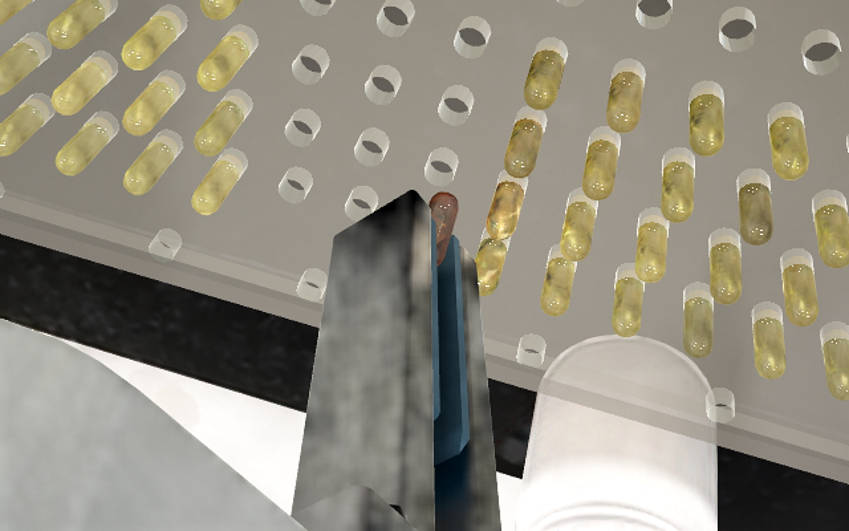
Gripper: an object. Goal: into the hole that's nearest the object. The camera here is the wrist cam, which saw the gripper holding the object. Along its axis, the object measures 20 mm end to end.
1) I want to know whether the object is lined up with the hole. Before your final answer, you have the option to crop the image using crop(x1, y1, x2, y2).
crop(370, 100, 520, 250)
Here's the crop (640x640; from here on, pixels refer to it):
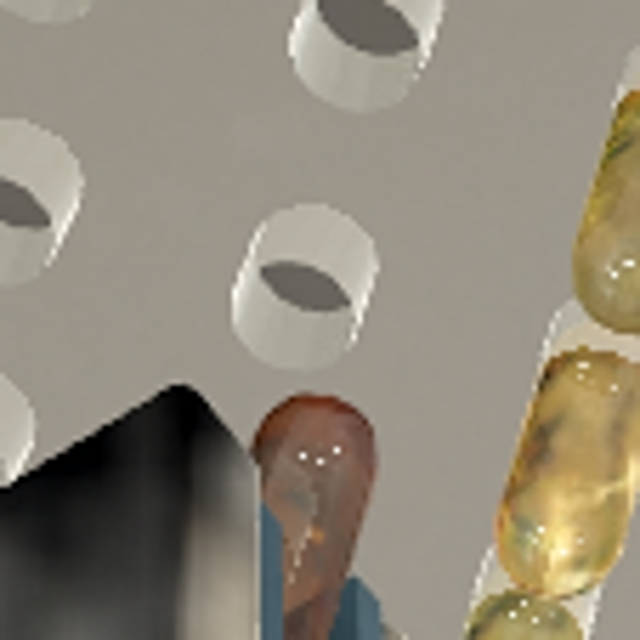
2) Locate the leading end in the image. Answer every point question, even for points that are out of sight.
x=327, y=413
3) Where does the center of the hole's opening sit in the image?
x=293, y=316
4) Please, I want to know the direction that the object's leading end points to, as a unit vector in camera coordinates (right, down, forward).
[0.22, -0.72, 0.66]
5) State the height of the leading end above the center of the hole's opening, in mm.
10.9
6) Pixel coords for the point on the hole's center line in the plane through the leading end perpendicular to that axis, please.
x=245, y=438
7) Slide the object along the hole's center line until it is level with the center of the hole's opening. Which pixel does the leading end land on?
x=372, y=290
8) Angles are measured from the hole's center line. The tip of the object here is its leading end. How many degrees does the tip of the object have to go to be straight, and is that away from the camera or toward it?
9°, away from the camera
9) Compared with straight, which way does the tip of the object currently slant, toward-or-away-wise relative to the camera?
Toward the camera
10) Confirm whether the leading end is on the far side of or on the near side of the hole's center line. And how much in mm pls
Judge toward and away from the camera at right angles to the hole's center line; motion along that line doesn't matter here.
3.1 mm to the near side
